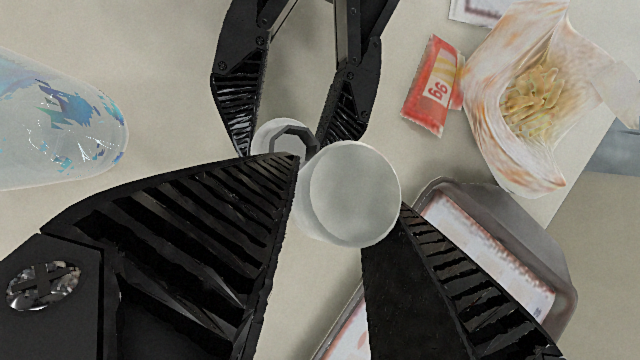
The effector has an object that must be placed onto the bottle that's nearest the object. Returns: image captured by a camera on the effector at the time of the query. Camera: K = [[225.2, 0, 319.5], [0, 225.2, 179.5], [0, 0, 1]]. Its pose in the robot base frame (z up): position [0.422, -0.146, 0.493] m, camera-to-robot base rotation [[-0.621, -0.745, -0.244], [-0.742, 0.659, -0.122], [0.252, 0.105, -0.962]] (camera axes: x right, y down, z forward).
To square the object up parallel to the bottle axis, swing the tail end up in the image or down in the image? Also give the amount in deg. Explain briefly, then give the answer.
Leading end at [324, 200]
20 mm back along its center line: [347, 194]
If it were straight, that would be at [344, 215]
The difference has a component of 19.9 px up in the image
At about 3.66 px/mm, that's 19.9 / 3.66 = 5.4 mm
Its tail end leans asin(5.4 / 20) = 16° that way, so its leading end points down in the image
Answer: down, 16°
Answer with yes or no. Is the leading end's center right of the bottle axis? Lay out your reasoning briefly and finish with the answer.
Leading end at [324, 200], bottle at [295, 150]
Gap along the axis ≈ 17.9 mm
Pushed straight on, it lands at [312, 192]
Its miss has a component of 17.1 px right
Scale that way ≈ 2.34 px/mm
Offset = 17.1 / 2.34 = 7.3 mm
Answer: yes
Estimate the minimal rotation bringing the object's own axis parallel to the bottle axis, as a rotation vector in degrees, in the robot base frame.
[-12, -10, 0]
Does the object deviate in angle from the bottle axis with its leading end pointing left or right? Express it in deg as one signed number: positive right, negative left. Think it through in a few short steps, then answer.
Leading end at [324, 200]
20 mm back along its center line: [347, 194]
If it were straight, that would be at [344, 215]
The difference has a component of 3.6 px right
At about 3.5 px/mm, that's 3.6 / 3.5 = 1.0 mm
Its tail end leans asin(1.0 / 20) = 3° that way, so its leading end points left
Answer: -3
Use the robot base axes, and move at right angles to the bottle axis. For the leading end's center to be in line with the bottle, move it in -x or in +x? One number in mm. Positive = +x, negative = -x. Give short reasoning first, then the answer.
Move right ≈ -7.3 mm, along [-0.64, -0.77, 0.00]
Move down in the image ≈ -17.9 mm, along [-0.77, 0.64, 0.00]
x: -7.3 × -0.64 + -17.9 × -0.77 = 18.5 mm
Answer: 18.5
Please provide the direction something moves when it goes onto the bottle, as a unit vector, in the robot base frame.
[0.00, 0.00, -1.00]
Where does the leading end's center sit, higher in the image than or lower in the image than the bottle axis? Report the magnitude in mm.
lower, 17.9 mm
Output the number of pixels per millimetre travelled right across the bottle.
2.4
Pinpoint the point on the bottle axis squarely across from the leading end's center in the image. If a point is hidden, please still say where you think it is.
[303, 149]
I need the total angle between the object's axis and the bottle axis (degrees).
16°
